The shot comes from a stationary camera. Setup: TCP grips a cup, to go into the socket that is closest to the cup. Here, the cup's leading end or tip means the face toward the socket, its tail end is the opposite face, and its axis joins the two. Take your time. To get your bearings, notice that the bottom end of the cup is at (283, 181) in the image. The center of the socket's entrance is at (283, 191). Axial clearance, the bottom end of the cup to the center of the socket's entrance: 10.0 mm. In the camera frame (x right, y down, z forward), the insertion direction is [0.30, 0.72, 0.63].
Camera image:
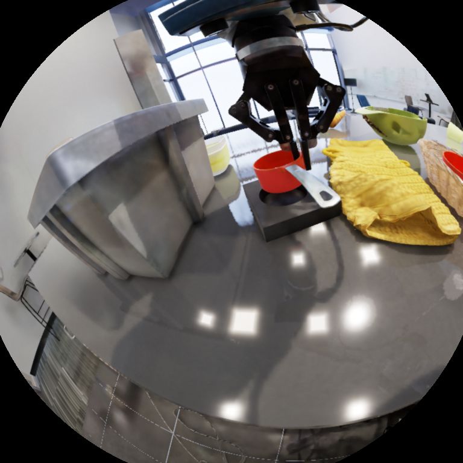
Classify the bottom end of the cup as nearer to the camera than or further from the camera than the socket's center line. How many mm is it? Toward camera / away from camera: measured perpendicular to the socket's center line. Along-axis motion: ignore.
Can't tell exactly from this view: probably between 0 mm and 11 mm further. I'd look again from closer, or from another side.
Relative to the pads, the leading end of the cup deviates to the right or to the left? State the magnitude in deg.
right, 2.9°
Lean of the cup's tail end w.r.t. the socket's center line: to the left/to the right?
left
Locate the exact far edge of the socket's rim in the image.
(281, 179)
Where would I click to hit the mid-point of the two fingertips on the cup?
(302, 168)
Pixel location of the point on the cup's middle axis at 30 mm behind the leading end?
(277, 160)
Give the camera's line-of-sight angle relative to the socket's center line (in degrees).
59.2°
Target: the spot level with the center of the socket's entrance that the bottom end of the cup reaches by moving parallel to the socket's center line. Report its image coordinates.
(284, 188)
